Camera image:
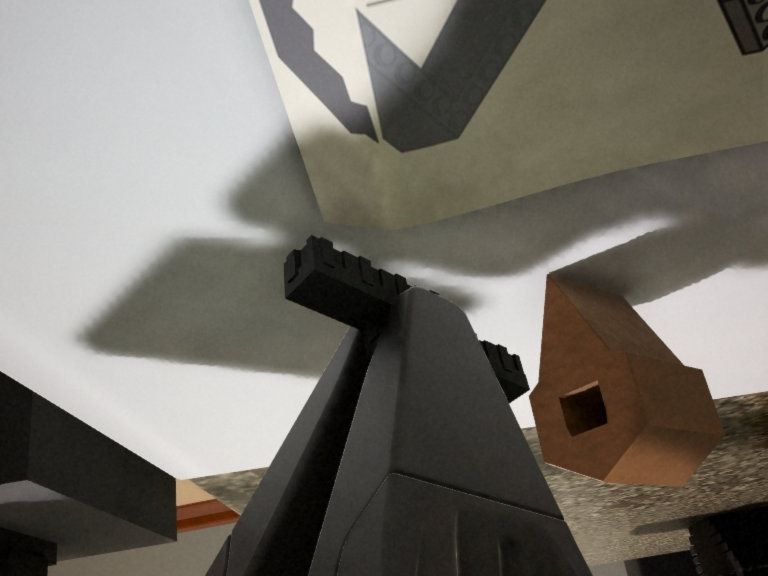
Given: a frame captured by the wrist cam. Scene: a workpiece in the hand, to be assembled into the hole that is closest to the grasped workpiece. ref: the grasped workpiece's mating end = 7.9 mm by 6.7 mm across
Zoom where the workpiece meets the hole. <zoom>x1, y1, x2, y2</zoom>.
<zoom>460, 300, 650, 490</zoom>
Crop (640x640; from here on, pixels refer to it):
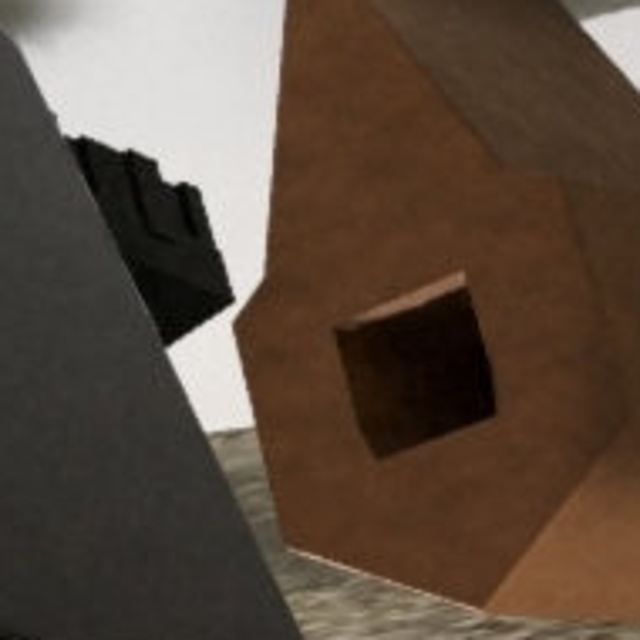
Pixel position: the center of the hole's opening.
(415, 368)
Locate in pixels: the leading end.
(172, 283)
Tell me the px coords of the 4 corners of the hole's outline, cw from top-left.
(332, 327), (463, 270), (503, 413), (367, 464)
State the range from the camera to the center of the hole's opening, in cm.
14.3 cm
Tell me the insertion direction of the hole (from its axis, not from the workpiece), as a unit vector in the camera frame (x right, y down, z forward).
[0.77, 0.18, 0.61]
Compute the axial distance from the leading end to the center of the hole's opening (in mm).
20.9 mm
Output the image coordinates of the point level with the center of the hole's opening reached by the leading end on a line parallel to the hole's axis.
(430, 323)
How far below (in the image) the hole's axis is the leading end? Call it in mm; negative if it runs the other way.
-2.5
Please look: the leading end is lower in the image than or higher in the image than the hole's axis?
Higher
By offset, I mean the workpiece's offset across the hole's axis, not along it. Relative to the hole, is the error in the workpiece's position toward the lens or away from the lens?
Toward the lens
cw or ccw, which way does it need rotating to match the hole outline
cw
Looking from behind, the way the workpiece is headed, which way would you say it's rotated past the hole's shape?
Counterclockwise.
